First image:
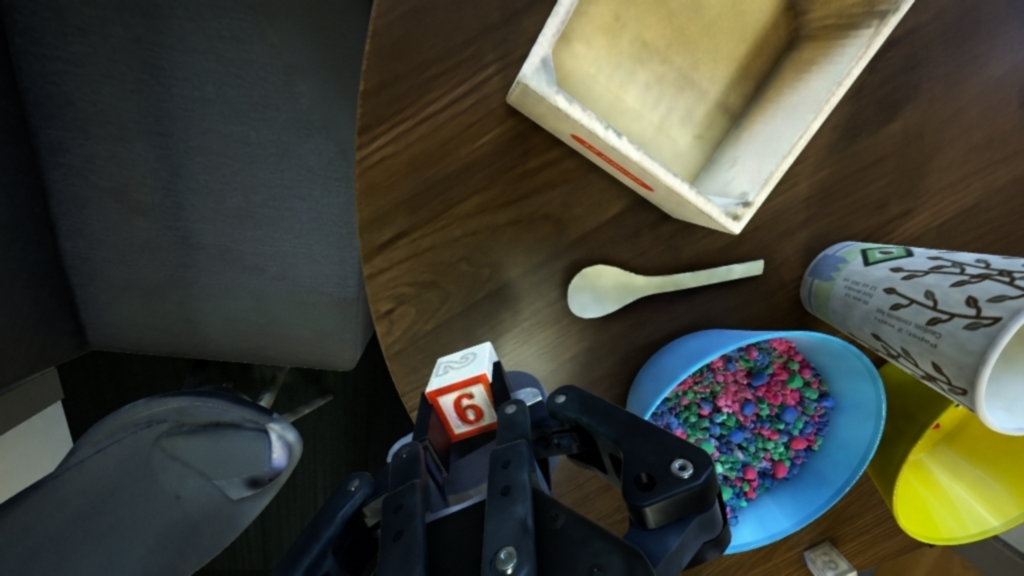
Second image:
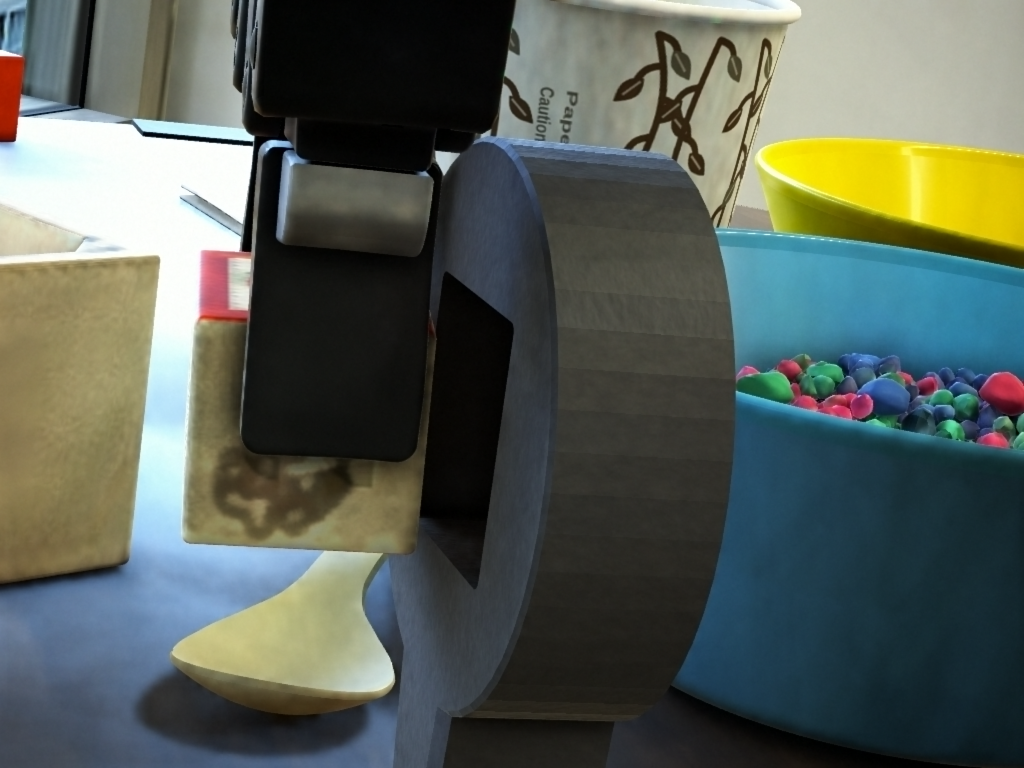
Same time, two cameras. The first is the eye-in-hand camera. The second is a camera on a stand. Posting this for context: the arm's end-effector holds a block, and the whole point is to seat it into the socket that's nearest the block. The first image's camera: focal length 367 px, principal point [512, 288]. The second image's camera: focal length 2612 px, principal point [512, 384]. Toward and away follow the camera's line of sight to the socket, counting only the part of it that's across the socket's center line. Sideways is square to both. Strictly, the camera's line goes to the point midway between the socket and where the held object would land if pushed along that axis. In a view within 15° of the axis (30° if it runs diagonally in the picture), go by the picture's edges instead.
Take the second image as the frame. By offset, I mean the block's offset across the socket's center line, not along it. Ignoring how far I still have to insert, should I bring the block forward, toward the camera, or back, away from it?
I should bring it forward.

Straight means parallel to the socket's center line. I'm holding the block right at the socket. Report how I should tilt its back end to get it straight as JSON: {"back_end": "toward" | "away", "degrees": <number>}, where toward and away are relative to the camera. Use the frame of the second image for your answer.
{"back_end": "toward", "degrees": 10}

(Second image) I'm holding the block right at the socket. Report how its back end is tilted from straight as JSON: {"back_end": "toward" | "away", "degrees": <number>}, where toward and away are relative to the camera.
{"back_end": "away", "degrees": 10}

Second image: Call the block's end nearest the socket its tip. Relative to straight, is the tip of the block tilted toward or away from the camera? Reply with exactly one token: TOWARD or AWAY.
TOWARD

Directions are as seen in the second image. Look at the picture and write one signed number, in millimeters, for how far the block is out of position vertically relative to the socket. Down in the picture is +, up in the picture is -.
-2 mm

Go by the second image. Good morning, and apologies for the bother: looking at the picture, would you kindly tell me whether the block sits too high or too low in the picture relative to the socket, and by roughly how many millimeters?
Too high, by 2 mm
